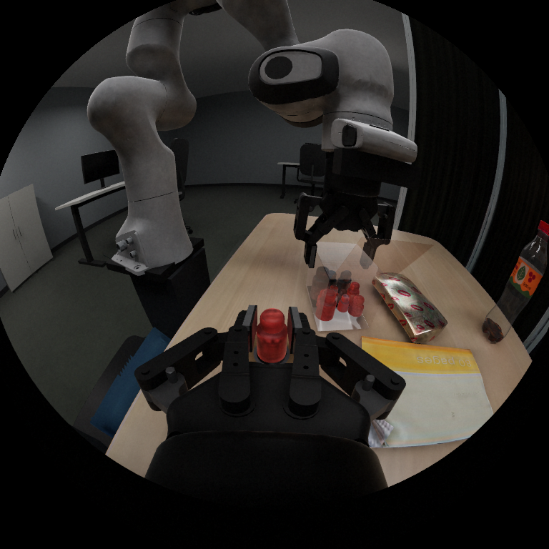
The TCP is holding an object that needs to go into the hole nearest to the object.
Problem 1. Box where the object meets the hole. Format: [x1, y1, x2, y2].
[210, 290, 310, 390]
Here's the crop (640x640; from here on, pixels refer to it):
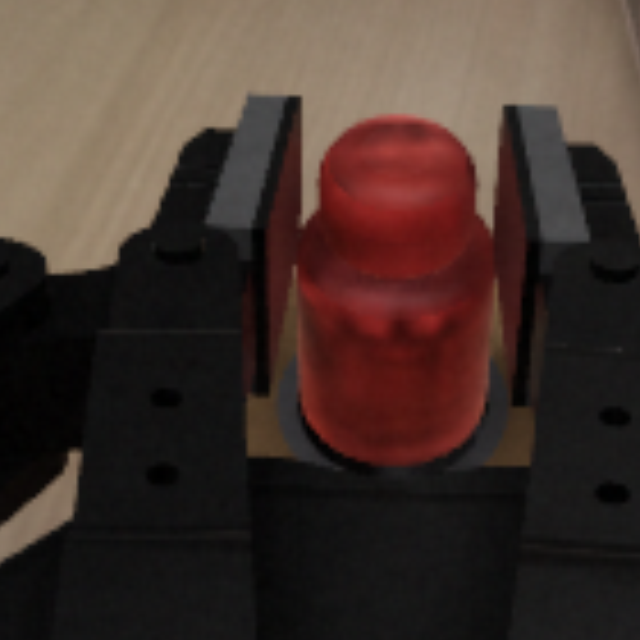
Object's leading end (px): (393, 391)

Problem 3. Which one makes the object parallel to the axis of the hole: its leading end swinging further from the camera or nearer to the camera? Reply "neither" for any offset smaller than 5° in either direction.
neither
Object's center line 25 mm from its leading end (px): (395, 292)
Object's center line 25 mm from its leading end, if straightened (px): (396, 292)
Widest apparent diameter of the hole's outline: 189 px
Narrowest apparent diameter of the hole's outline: 152 px
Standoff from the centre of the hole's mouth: 7.9 mm
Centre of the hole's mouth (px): (392, 401)
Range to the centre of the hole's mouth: 21.4 cm
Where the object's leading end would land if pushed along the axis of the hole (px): (392, 419)
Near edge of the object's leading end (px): (390, 469)
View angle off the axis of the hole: 34°
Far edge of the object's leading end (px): (395, 320)

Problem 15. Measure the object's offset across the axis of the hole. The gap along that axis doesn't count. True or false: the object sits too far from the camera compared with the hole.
False
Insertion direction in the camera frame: [-0.03, 0.84, 0.55]
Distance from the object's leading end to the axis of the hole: 3.5 mm
